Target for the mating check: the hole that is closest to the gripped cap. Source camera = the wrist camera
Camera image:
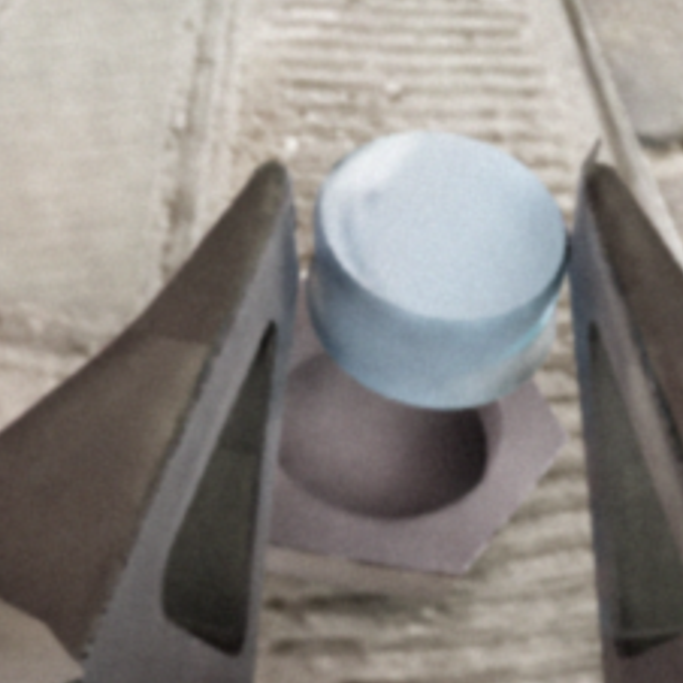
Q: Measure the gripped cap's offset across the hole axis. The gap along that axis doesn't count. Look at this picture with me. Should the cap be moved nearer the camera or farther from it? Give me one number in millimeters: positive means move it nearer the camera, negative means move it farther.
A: +10.3 mm
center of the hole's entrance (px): (379, 411)
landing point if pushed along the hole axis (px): (416, 360)
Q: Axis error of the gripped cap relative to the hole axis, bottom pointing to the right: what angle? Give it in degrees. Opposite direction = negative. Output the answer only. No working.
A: -1
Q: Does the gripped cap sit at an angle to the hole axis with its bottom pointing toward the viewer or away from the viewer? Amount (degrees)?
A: toward, 1 degree
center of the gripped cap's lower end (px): (431, 302)
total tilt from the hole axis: 1 degree
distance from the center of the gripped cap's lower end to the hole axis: 1.09 cm
